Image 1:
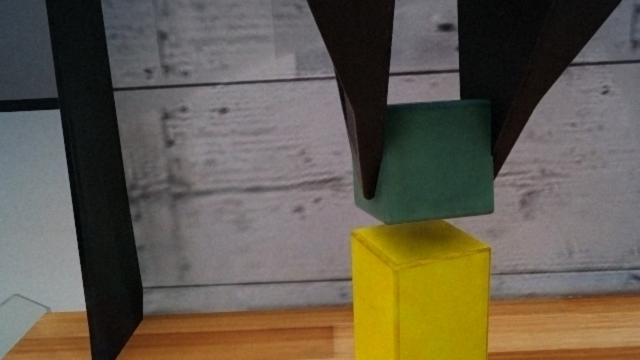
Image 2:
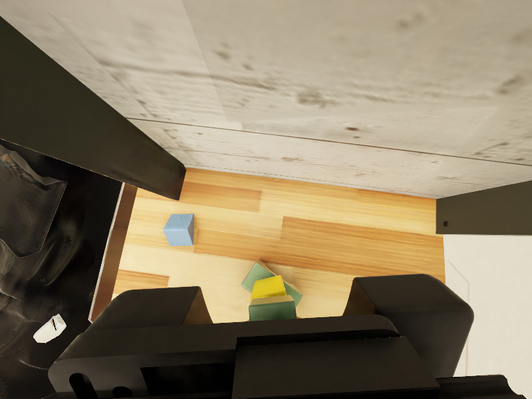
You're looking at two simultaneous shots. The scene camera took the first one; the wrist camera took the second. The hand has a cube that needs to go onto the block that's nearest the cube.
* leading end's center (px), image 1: (420, 210)
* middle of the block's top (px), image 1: (417, 237)
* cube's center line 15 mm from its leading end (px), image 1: (417, 155)
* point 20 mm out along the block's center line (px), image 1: (416, 166)
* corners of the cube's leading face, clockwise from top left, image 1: (353, 207), (448, 197), (496, 214), (385, 226)
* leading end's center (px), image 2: (273, 318)
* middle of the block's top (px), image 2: (271, 313)
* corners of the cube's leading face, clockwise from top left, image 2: (251, 298), (290, 294), (295, 338), (254, 343)
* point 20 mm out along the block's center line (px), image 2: (272, 325)
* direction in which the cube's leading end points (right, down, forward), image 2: [0.01, 0.30, 0.95]
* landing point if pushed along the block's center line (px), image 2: (272, 314)
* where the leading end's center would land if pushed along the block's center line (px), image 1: (420, 237)

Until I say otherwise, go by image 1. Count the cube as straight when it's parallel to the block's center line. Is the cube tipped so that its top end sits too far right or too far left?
left

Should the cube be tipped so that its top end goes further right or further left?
right

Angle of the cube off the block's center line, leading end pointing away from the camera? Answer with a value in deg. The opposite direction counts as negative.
-9

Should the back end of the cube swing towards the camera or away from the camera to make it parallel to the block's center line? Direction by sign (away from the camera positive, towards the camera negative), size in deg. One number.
-9

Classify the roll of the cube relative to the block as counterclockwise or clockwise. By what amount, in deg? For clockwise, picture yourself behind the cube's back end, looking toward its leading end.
8° clockwise
